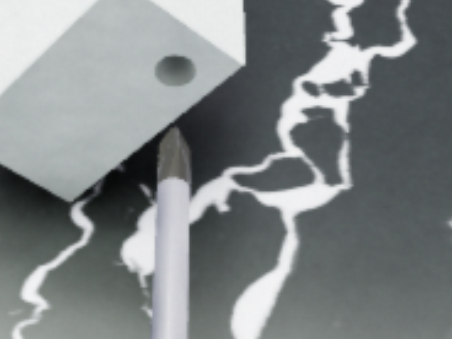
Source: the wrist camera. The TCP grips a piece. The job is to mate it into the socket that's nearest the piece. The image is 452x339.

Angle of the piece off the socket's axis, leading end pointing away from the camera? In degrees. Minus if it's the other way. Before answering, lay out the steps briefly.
If it were straight, the piece would be seen about 46° from end-on
It's seen about 43° from end-on
Its rear end leans 46 - 43 = 3° closer to the camera, so its leading end points farther from the camera
So: 3

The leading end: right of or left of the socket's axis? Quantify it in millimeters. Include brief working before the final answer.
Leading end at (175, 128), socket at (175, 71)
Gap along the axis ≈ 18.7 mm
Pushed straight in, it lands at (176, 61)
Its miss has a component of 1.4 px right
Scale that way ≈ 4.99 px/mm
Offset = 1.4 / 4.99 = 0.3 mm
So: right, 0.3 mm

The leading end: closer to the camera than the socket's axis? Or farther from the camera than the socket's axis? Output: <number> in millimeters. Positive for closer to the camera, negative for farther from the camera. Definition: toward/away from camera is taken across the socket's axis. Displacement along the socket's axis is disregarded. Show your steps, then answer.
Leading end at (175, 128), socket at (175, 71)
Gap along the axis ≈ 18.7 mm
Pushed straight in, it lands at (176, 61)
Its miss has a component of 9.9 px closer to the camera
Scale that way ≈ 3.77 px/mm
Offset = 9.9 / 3.77 = 2.6 mm
So: 2.6

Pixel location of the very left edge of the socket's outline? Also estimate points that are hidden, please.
(154, 71)

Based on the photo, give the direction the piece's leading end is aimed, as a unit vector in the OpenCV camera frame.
[0.08, -0.79, 0.61]

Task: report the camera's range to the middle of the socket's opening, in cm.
22.7 cm

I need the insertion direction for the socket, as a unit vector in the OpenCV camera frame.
[0.07, -0.82, 0.57]

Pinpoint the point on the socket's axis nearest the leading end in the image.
(173, 138)
